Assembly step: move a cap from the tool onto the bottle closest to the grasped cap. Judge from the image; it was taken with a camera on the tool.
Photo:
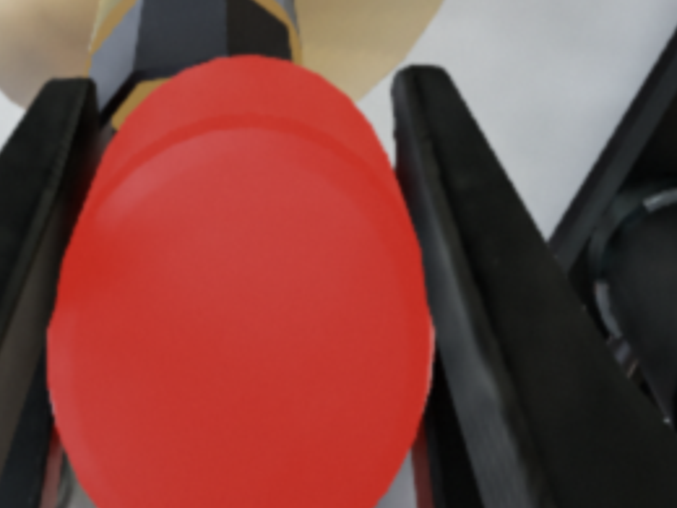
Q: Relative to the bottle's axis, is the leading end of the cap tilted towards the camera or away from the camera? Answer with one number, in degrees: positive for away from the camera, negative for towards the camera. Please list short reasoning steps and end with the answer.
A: If it were straight, the cap would be seen about 40° from end-on
It's seen about 23° from end-on
Its tail end leans 40 - 23 = 17° towards the camera, so its leading end points away from the camera
Answer: 17
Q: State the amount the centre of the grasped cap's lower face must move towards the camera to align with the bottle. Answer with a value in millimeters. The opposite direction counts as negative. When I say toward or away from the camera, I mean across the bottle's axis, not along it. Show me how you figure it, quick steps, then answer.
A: Leading end at [244, 222], bottle at [193, 173]
Gap along the axis ≈ 6.7 mm
Pushed straight on, it lands at [242, 173]
Its miss has a component of 3.9 px away from the camera
Scale that way ≈ 8.86 px/mm
Offset = 3.9 / 8.86 = 0.4 mm
Answer: 0.4
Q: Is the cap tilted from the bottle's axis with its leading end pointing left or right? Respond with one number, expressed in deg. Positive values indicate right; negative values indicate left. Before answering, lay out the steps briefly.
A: Leading end at [244, 222]
20 mm back along its center line: [242, 346]
If it were straight, that would be at [254, 422]
The difference has a component of 11.5 px left
At about 12.58 px/mm, that's 11.5 / 12.58 = 0.9 mm
Its tail end leans asin(0.9 / 20) = 3° that way, so its leading end points right
Answer: 3
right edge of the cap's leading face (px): [397, 212]
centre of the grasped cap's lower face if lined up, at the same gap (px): [191, 222]
